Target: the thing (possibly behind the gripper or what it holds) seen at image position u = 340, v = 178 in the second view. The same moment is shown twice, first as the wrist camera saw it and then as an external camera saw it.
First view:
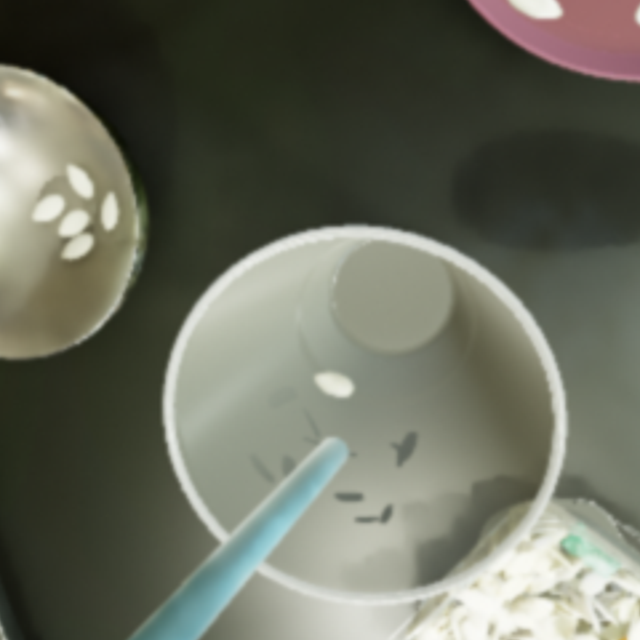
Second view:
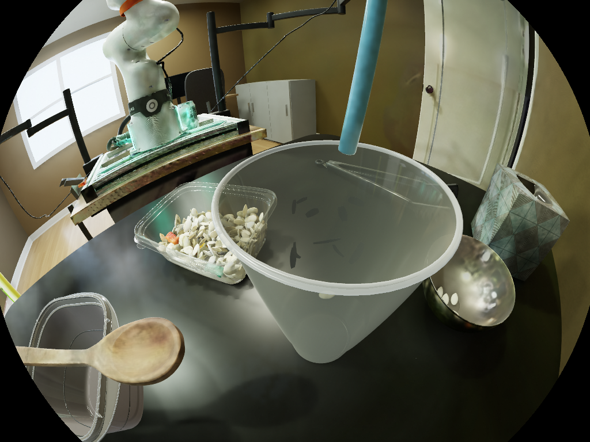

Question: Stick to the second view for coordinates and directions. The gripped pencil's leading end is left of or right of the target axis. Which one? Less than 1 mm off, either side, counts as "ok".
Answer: right
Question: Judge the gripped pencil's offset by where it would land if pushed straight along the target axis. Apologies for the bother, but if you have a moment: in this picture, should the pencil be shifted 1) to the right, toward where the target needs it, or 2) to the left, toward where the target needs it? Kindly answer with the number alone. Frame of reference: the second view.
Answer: 2
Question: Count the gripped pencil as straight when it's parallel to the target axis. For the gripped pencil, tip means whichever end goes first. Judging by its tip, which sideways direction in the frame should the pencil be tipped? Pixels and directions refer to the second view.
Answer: Right
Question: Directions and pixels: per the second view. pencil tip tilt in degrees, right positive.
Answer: -10
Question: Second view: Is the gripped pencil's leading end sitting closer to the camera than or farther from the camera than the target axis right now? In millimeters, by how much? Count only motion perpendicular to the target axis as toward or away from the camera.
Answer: 3.6 mm farther
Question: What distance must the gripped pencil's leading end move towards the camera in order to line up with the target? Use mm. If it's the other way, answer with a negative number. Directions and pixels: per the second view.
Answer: 3.6
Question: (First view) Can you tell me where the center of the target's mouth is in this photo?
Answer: [353, 426]
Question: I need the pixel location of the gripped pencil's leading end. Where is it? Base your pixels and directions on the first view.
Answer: [335, 450]
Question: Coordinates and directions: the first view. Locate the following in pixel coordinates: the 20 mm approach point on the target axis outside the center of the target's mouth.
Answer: [343, 459]
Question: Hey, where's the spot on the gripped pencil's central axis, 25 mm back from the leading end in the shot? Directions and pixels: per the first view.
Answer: [301, 487]
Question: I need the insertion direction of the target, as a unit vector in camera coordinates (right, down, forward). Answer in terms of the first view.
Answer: [0.21, -0.22, 0.95]
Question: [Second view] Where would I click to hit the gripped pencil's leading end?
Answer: [346, 152]
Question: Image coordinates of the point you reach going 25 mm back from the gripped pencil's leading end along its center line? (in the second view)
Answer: [361, 88]
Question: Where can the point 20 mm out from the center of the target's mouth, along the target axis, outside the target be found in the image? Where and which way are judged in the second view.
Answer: [343, 128]
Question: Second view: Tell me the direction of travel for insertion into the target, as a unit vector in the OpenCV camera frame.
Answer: [0.05, 0.77, 0.64]
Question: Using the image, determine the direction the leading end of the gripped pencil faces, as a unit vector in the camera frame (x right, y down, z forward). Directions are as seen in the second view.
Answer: [-0.12, 0.75, 0.65]
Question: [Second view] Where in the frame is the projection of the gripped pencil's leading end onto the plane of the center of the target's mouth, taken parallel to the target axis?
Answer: [344, 175]
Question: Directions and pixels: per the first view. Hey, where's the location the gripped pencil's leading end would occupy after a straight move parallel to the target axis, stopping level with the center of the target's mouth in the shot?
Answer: [340, 434]
